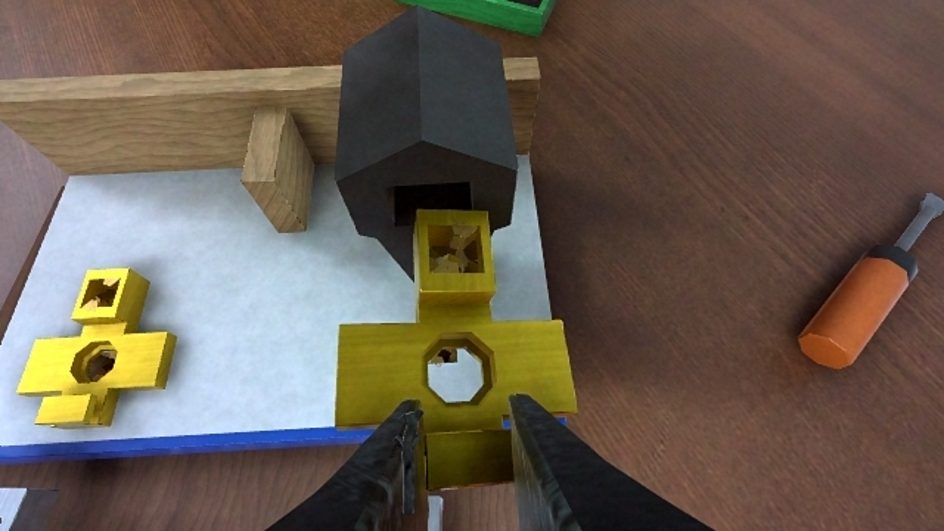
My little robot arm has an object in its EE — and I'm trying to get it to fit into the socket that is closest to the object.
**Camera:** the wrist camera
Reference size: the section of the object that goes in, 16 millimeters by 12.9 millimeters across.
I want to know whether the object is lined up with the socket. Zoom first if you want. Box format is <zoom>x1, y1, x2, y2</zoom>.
<zoom>300, 60, 700, 460</zoom>
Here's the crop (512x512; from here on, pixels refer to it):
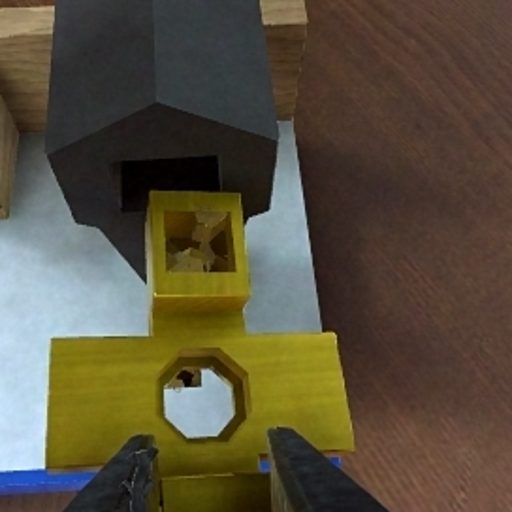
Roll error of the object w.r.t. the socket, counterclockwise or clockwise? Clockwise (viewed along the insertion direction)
clockwise
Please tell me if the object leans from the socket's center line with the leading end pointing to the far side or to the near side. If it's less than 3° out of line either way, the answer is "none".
none
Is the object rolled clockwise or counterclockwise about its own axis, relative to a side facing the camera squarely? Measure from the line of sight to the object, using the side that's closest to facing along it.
clockwise
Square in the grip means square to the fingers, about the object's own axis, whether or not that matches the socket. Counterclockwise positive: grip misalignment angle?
-11°
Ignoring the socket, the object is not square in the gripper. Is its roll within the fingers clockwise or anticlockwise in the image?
Clockwise
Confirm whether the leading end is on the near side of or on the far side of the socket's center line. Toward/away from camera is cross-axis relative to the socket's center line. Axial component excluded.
far side
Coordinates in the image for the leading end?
(190, 210)
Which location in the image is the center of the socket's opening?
(168, 185)
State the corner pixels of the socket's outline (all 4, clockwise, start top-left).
(107, 162), (221, 155), (221, 206), (121, 213)
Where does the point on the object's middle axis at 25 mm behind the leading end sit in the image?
(200, 339)
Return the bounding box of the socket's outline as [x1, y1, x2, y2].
[107, 155, 221, 213]
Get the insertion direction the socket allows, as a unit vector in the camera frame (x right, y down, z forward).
[-0.07, -0.89, 0.45]
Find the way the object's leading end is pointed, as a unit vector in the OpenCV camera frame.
[-0.08, -0.89, 0.44]
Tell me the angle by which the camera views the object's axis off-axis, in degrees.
59°
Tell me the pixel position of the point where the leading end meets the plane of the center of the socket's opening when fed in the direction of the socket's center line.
(189, 194)
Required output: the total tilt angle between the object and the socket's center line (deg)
1°
